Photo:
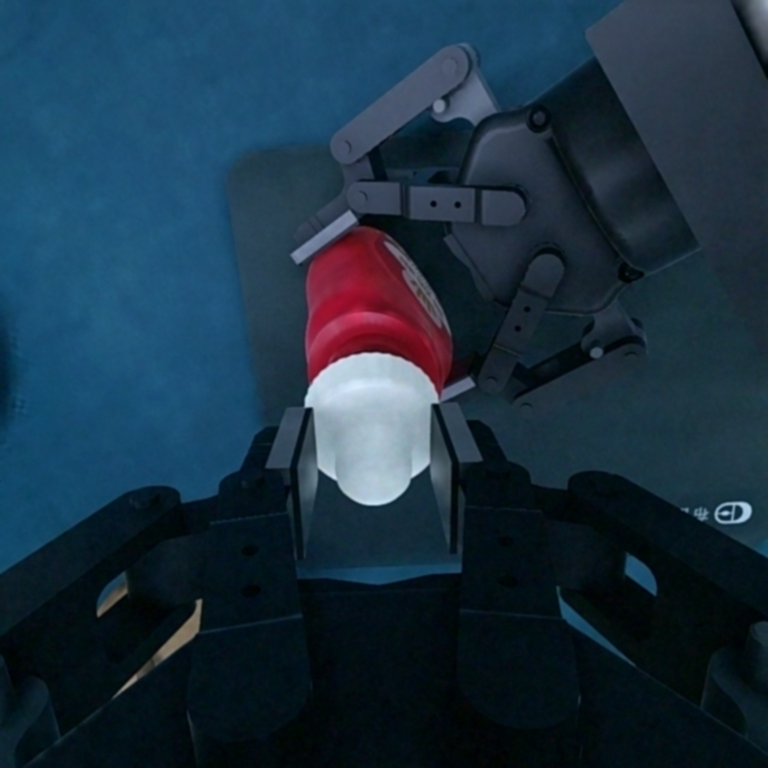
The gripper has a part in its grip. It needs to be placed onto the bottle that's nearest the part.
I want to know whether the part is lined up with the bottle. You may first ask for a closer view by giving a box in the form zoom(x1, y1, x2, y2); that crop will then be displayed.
zoom(280, 280, 510, 510)
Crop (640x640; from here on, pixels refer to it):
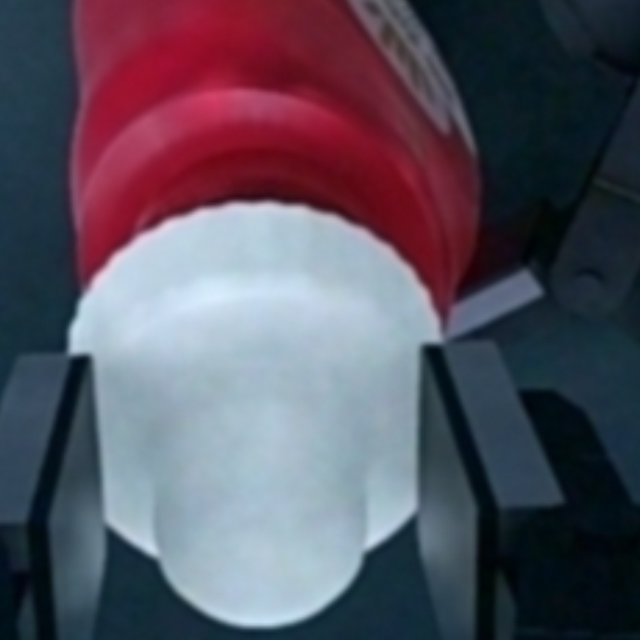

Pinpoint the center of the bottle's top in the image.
(254, 310)

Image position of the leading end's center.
(256, 361)

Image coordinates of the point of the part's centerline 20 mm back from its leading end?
(259, 486)

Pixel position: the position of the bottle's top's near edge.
(271, 176)

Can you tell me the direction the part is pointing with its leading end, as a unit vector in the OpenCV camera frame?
[-0.03, -0.55, 0.83]

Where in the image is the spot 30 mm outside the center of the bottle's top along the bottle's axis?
(238, 424)

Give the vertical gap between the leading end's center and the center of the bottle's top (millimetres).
8.3

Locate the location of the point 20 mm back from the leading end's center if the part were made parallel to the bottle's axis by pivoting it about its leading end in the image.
(246, 441)

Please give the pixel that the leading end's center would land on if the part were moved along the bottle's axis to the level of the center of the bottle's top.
(259, 332)

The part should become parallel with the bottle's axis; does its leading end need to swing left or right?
Right

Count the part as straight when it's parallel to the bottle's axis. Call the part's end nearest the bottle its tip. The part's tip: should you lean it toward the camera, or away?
away

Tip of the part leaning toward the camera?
Yes

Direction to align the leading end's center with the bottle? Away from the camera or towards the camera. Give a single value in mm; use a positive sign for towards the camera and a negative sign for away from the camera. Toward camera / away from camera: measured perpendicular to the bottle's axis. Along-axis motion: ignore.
2.4

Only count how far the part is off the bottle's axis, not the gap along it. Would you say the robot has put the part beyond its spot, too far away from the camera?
Yes
